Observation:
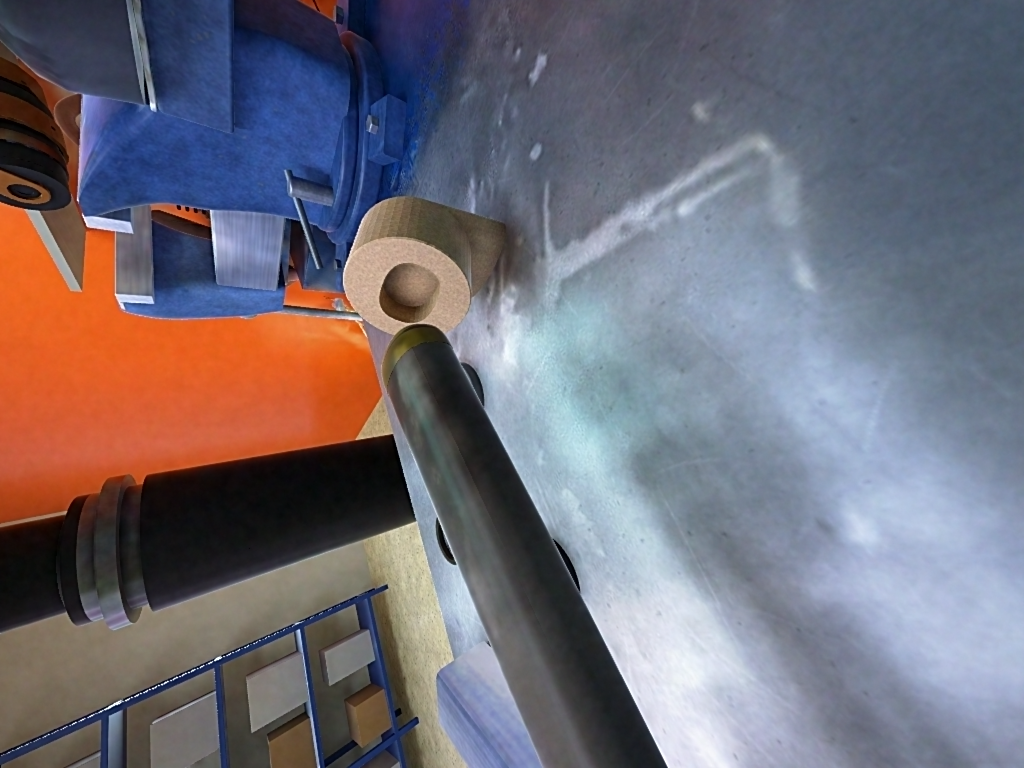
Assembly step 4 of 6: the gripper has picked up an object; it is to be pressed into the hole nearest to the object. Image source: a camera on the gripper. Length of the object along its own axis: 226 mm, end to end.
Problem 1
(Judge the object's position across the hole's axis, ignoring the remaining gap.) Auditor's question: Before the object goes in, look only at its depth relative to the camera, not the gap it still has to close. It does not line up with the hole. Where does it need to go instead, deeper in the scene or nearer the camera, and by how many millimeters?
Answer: Deeper in the scene, 5 mm
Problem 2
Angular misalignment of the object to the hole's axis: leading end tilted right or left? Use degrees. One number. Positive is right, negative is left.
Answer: -24
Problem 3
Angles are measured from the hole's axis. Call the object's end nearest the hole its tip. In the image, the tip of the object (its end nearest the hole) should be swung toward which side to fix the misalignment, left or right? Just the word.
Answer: right
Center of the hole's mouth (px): (409,295)
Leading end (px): (410,350)
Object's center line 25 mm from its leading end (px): (435,405)
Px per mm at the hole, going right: 2.5
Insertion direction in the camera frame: [-0.08, -0.79, 0.61]
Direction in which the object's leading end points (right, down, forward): [-0.46, -0.75, 0.47]
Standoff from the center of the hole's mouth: 36 mm
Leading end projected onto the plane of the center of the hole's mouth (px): (418,287)
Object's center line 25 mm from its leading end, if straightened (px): (402,409)
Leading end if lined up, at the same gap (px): (399,358)
